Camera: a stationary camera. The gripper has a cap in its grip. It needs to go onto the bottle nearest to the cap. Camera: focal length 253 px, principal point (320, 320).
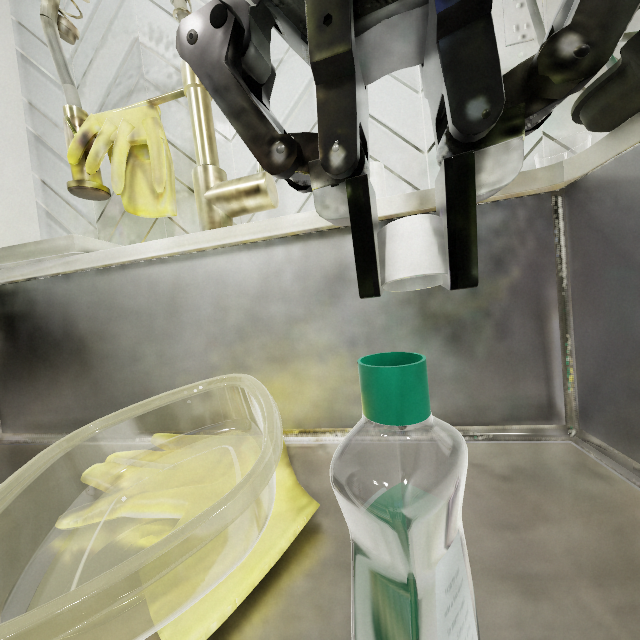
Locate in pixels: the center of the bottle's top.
(390, 358)

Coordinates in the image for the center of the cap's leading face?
(415, 283)

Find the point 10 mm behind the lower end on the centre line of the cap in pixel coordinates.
(411, 255)

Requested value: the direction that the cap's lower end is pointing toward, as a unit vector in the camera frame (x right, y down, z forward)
[0.07, 0.99, -0.11]

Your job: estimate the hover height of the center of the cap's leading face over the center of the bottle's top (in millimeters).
22.2

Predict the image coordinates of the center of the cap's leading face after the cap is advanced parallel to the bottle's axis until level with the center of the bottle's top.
(420, 349)

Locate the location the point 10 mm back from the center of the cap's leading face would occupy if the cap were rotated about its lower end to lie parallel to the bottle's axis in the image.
(412, 253)

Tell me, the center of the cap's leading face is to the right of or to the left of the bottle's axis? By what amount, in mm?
9.5 mm right

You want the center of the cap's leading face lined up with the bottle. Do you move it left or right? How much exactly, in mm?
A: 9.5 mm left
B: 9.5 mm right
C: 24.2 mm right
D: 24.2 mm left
A

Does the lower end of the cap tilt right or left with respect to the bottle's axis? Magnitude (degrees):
1° right

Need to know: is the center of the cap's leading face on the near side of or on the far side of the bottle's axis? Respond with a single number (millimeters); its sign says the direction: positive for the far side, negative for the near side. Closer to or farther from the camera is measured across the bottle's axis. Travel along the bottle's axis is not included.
12.2

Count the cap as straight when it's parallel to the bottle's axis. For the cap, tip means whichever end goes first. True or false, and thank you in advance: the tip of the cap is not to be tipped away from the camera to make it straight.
False

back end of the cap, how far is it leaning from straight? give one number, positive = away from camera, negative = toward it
+10°
